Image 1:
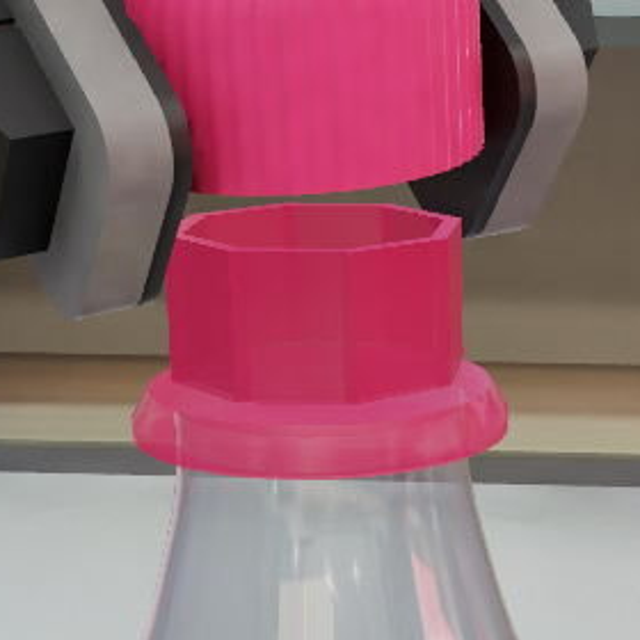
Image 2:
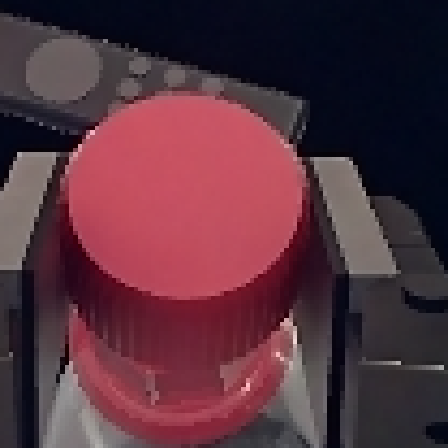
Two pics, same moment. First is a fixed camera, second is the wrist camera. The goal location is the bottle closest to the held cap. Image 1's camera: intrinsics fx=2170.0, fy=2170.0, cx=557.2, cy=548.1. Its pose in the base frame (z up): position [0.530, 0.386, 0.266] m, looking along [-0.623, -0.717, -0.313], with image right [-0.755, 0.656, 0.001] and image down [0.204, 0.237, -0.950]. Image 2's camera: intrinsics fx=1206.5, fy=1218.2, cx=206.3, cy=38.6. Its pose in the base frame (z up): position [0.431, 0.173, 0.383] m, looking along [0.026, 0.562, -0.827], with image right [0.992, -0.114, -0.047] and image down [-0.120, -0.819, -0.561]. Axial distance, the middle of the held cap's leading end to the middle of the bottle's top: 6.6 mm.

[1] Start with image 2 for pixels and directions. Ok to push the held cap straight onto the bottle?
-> Not yet. Tilt the held cap's top 5 degrees left and 3 degrees towards the camera, pivoting on its lower end. Shift the held cap 1.9 mm left. Then push it straight on.
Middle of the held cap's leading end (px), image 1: x=297, y=149
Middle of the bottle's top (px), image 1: x=315, y=226
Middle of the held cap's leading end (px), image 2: x=183, y=255
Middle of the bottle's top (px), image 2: x=172, y=282
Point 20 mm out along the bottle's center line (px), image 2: x=160, y=214
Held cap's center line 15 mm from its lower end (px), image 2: x=184, y=194
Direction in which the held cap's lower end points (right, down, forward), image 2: [-0.02, 0.61, 0.79]
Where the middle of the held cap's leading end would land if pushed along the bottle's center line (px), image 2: x=186, y=276
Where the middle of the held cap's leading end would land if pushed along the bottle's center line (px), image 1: x=300, y=229
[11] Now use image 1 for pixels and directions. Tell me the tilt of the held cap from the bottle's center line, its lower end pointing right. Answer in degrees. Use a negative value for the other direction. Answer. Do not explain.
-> 2
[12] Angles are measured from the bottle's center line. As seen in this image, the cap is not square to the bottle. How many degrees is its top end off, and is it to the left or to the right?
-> 2 degrees, to the left
